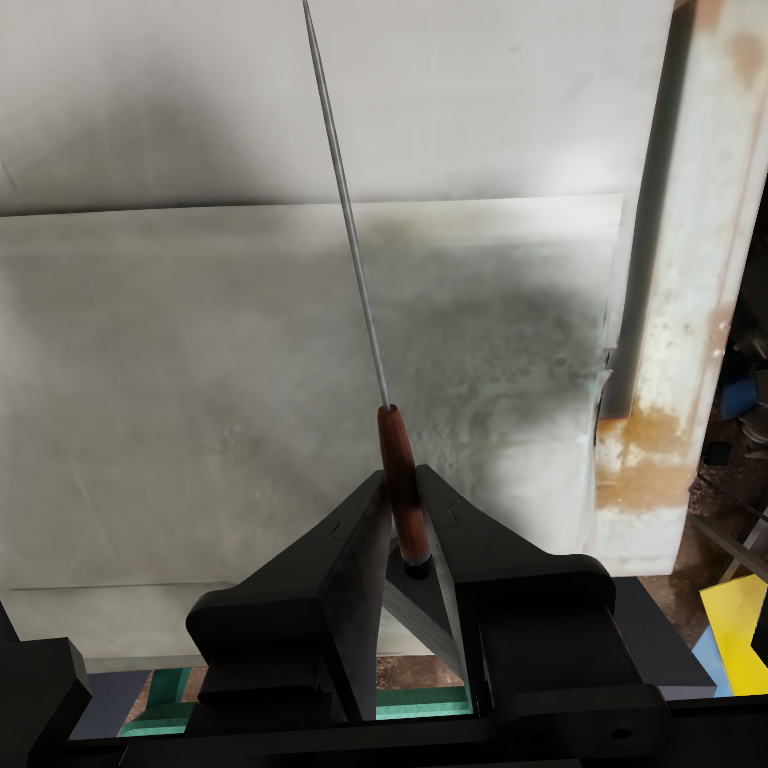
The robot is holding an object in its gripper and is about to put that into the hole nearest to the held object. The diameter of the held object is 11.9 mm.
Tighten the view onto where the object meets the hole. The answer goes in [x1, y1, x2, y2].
[340, 460, 480, 600]
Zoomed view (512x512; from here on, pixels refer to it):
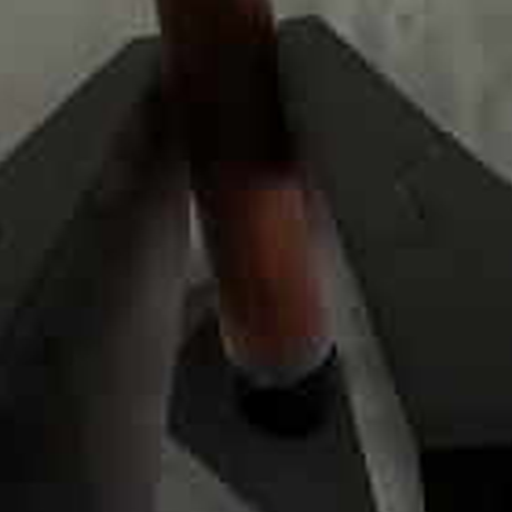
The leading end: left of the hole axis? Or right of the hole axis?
Left
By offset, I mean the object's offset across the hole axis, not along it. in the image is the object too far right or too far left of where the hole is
too far left
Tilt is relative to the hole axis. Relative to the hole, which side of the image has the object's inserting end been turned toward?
Right
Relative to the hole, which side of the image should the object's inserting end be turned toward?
Left
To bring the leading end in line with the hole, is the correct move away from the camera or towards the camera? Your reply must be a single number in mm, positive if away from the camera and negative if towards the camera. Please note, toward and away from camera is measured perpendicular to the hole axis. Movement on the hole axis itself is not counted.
-1.4
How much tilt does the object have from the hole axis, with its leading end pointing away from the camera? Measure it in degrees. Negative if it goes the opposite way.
-15
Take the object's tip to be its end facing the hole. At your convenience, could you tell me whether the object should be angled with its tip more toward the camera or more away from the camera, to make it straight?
Away
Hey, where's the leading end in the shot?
(281,343)
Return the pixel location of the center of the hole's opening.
(284,376)
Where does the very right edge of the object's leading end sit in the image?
(334,345)
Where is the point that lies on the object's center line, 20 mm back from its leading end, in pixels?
(255,217)
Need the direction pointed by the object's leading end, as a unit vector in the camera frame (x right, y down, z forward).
[0.17, 0.85, 0.51]
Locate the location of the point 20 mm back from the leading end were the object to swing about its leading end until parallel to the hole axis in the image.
(290,267)
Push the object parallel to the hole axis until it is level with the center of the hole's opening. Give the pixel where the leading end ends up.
(279,362)
